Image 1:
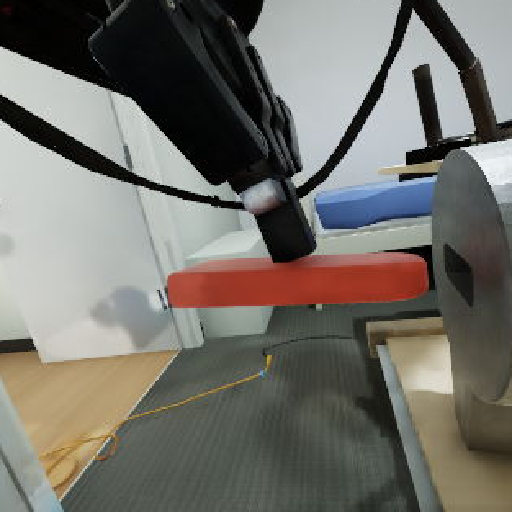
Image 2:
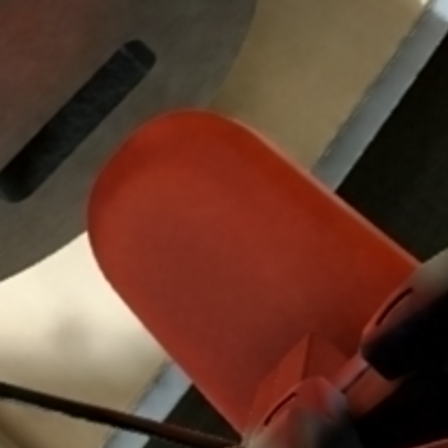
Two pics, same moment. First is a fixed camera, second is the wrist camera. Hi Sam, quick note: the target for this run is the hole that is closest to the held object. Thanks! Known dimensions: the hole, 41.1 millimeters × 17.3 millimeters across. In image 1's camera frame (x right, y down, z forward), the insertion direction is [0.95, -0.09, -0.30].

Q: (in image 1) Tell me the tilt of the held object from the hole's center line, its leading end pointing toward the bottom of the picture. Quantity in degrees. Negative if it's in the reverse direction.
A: 1
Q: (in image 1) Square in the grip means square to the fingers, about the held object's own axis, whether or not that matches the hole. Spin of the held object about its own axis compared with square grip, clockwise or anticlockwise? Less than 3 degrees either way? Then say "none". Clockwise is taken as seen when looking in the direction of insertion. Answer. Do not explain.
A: none
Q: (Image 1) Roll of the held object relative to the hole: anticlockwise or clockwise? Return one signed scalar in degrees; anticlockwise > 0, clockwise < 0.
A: 8
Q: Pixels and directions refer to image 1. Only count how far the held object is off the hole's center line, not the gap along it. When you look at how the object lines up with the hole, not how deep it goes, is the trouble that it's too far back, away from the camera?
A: No
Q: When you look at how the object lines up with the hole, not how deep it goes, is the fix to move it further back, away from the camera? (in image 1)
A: Yes
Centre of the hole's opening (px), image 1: (456, 270)
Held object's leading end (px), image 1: (426, 272)
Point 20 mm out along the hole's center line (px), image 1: (406, 273)
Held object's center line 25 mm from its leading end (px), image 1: (366, 275)
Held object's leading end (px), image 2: (129, 152)
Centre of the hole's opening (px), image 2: (73, 124)
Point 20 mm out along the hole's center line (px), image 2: (143, 197)
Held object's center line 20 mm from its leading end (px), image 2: (203, 228)
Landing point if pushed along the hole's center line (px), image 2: (85, 106)
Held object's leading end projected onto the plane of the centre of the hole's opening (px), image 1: (459, 270)
